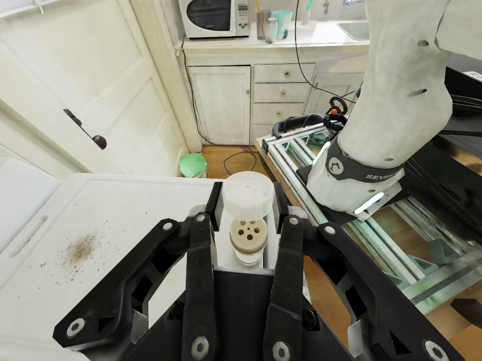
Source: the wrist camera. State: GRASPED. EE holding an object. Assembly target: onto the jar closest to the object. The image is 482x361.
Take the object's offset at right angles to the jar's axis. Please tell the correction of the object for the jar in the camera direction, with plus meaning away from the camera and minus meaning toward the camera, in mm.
-12.0 mm

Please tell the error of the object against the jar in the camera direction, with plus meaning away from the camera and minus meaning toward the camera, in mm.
+12.0 mm

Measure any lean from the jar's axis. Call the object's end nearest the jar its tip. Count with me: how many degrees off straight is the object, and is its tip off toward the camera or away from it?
14 degrees, toward the camera.
